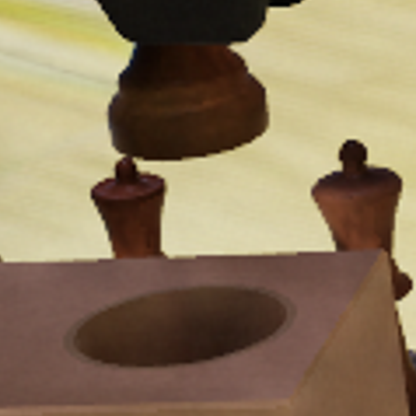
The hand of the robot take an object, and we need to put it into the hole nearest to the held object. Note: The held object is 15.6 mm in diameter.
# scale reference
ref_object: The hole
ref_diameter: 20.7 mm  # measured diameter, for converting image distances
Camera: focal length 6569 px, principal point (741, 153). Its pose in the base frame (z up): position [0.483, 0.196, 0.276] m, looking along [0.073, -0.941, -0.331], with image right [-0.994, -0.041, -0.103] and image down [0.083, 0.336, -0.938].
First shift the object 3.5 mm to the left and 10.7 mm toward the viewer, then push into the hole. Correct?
Yes. It's already straight, so go ahead.
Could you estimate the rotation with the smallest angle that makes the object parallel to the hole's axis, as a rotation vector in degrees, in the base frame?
[-1, 0, 0]
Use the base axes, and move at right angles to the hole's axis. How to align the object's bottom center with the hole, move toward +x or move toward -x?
+x
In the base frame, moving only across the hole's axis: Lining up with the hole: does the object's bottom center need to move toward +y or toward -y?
+y
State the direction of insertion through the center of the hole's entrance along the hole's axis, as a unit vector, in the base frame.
[0.00, 0.00, -1.00]
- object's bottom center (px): (191, 136)
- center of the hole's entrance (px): (180, 326)
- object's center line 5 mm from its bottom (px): (184, 87)
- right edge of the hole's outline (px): (287, 311)
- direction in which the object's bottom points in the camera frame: [0.11, 0.94, 0.31]
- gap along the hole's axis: 15.4 mm
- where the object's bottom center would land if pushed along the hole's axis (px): (211, 283)
